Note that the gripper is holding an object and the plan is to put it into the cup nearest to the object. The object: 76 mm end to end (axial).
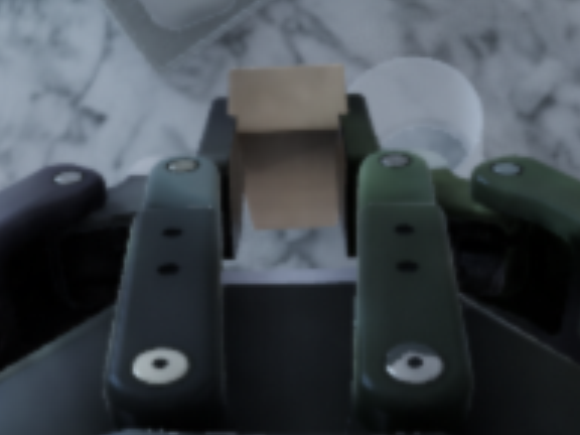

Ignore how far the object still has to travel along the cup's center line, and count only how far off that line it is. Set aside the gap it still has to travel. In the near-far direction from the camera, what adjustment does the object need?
Move it farther from the camera.

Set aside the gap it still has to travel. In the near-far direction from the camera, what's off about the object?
It's too near the camera.

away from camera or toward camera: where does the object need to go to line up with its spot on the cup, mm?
away from camera, 15 mm

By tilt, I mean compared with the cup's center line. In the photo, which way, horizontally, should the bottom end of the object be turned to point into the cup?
Right

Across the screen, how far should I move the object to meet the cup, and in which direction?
43 mm to the right

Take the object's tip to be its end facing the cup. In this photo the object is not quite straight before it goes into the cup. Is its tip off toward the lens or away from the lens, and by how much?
Away from the lens, 7°

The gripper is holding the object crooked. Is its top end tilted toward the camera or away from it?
toward
